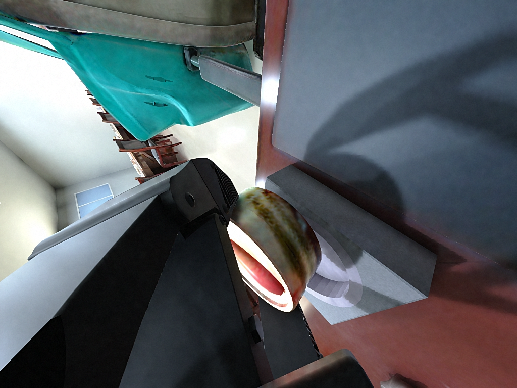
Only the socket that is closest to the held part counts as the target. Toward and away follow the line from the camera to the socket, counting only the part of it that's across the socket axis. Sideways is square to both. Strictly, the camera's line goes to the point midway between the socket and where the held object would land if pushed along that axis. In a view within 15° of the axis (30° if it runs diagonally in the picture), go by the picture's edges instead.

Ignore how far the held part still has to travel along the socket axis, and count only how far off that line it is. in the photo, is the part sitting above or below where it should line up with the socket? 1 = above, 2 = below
1

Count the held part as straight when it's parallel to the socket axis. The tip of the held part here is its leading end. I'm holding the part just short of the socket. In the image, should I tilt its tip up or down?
Down

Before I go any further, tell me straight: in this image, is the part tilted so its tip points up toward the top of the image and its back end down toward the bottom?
Yes

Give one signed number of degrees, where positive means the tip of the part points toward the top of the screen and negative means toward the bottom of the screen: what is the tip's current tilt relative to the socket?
6
